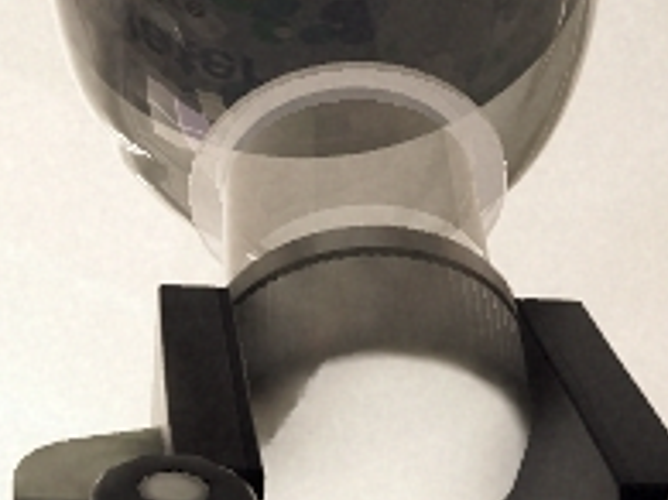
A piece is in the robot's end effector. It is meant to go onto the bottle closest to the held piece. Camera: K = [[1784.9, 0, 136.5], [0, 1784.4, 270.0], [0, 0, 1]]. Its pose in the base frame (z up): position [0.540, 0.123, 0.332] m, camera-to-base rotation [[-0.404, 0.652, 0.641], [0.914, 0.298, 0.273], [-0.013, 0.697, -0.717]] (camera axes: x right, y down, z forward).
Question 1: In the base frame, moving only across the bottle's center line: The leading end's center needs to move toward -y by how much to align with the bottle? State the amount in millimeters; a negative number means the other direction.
2.6

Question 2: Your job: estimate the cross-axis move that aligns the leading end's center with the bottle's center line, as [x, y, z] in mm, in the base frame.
[-4.2, -2.6, 0.0]

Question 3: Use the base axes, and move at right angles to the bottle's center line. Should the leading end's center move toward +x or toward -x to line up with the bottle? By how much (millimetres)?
4.2 mm -x

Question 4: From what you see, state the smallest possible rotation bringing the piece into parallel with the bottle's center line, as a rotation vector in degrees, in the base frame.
[0, 0, 0]

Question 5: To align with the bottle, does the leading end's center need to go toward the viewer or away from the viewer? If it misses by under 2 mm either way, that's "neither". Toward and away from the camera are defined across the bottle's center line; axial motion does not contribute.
toward

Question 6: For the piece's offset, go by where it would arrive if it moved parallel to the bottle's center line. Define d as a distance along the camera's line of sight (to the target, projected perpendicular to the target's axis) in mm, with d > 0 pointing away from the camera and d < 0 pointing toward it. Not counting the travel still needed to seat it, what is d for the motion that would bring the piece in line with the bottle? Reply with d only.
-4.9

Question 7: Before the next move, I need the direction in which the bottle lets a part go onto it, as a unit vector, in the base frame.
[0.00, 0.00, -1.00]
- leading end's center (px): (361, 339)
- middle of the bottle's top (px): (347, 198)
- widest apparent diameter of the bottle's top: 318 px
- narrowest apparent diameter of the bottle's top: 234 px
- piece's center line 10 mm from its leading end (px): (370, 417)
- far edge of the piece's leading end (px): (372, 441)
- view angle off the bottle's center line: 42°
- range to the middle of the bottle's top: 18.2 cm
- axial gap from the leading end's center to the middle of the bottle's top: 15.0 mm
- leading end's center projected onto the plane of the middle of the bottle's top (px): (350, 234)
